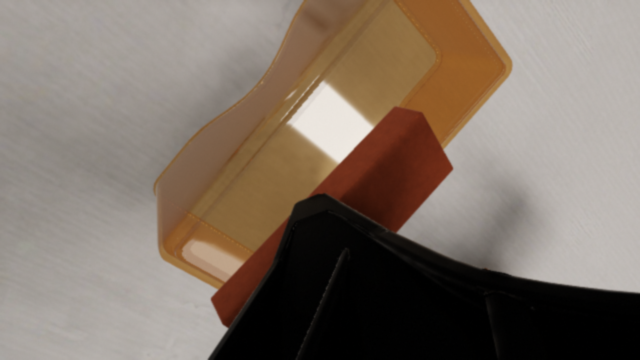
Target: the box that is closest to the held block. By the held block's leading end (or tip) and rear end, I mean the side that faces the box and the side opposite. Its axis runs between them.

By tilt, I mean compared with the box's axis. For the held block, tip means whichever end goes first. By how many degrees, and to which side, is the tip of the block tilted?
12° to the left
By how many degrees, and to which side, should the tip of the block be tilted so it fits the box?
12° to the right
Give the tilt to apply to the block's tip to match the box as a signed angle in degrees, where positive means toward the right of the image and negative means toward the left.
+12°
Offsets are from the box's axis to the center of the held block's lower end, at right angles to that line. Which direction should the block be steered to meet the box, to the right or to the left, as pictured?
It should be steered to the right.
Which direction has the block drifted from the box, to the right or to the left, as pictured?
It has drifted to the left.
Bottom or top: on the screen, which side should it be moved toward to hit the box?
top
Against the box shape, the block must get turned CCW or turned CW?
CCW
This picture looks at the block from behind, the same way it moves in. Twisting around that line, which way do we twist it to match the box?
Counterclockwise.
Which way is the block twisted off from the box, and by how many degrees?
Clockwise, 9°
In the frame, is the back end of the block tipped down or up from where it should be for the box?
up
